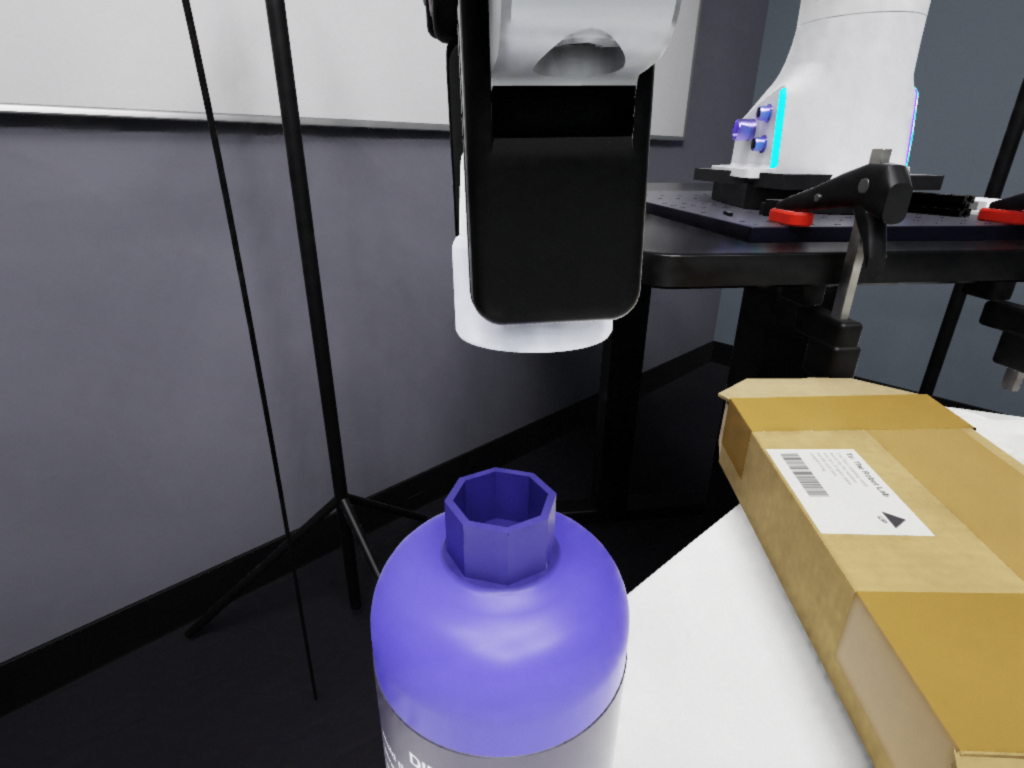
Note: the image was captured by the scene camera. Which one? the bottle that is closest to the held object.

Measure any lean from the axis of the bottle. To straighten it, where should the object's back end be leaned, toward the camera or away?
It should be leaned toward the camera.
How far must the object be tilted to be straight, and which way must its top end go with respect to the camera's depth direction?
2.6 degrees, top end toward the camera
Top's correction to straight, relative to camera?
2.6° toward the camera.
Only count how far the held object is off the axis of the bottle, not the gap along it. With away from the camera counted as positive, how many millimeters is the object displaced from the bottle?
3.7 mm
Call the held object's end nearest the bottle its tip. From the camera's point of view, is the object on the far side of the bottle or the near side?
The far side
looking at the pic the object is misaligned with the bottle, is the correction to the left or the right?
to the left
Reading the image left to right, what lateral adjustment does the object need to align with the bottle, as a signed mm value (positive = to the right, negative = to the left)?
-4.9 mm
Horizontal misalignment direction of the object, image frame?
right
